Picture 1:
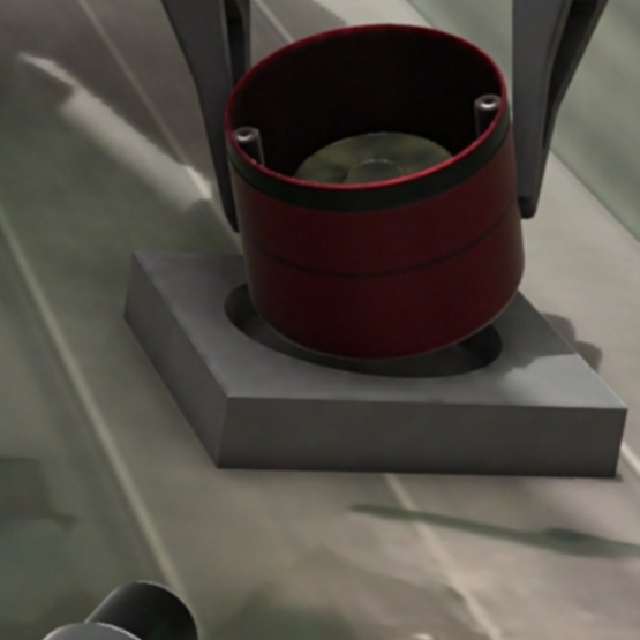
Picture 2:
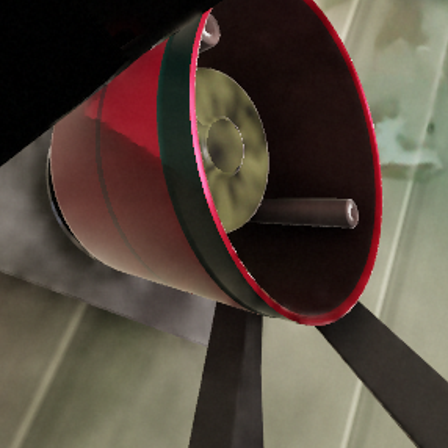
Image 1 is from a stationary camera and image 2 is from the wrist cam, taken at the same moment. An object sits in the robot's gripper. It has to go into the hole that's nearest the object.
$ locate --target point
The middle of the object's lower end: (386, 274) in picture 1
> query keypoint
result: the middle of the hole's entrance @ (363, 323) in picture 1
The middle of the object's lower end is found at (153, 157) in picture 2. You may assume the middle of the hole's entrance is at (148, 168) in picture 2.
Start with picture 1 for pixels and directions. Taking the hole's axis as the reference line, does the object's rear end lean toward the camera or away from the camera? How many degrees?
20° toward

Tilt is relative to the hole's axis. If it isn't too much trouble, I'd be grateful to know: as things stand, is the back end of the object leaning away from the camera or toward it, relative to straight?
Toward

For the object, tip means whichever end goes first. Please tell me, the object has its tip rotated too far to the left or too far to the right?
Too far to the right.

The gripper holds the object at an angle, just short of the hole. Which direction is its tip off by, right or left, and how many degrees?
Right, 13 degrees

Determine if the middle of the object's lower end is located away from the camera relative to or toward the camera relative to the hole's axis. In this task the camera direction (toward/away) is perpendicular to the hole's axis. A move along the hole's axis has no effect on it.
toward
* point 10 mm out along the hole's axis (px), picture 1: (369, 285)
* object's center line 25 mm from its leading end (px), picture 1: (375, 191)
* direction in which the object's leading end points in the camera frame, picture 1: [0.16, 0.79, 0.59]
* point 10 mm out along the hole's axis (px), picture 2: (155, 169)
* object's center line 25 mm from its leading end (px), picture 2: (213, 147)
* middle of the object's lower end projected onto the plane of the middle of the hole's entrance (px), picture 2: (143, 158)
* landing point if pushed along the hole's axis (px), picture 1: (377, 328)
